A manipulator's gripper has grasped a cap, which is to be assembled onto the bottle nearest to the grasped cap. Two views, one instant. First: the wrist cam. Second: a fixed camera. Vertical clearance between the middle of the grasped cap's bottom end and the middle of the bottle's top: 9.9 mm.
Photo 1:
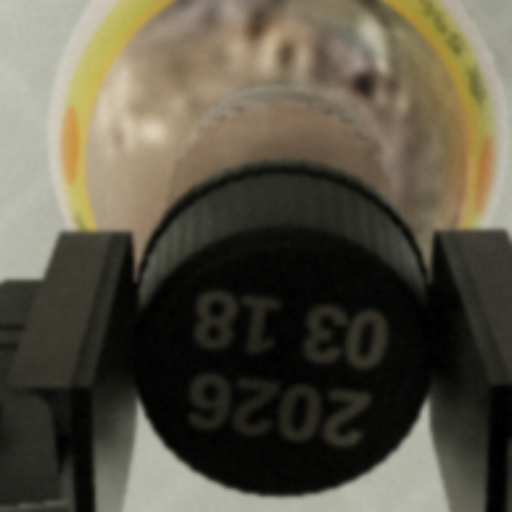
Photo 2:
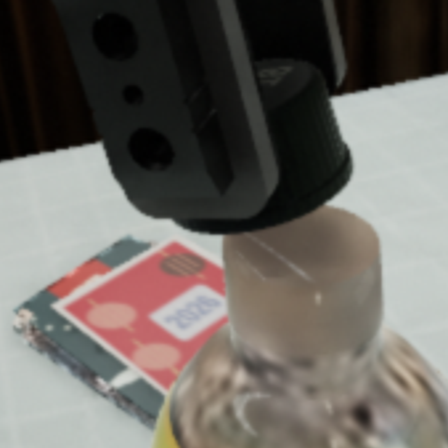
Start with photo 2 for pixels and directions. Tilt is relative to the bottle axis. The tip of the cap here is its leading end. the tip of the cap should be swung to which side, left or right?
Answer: left
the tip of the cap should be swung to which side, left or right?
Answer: left
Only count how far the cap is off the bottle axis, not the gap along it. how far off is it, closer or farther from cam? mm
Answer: farther, 2 mm
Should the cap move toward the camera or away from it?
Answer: toward
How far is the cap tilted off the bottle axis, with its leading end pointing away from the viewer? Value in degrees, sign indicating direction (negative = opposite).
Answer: -4
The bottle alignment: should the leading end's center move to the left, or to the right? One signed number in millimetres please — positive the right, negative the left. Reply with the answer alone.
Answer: +6
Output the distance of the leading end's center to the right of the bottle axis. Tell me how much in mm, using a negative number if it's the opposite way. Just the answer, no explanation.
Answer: -6
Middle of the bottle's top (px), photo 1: (279, 217)
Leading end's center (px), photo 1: (282, 294)
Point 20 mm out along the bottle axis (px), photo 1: (280, 255)
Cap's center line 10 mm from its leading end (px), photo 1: (283, 338)
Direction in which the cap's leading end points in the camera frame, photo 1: [-0.02, -0.31, 0.95]
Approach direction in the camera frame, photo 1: [-0.02, -0.11, 0.99]
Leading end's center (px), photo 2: (256, 186)
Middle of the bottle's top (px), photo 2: (298, 241)
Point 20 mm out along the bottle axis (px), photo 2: (292, 133)
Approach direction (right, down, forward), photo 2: [0.19, 0.88, 0.43]
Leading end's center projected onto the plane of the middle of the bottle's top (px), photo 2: (260, 237)
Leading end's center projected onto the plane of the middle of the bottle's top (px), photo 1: (281, 273)
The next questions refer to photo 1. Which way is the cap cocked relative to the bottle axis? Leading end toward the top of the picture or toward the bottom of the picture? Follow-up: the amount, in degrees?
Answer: 12° up
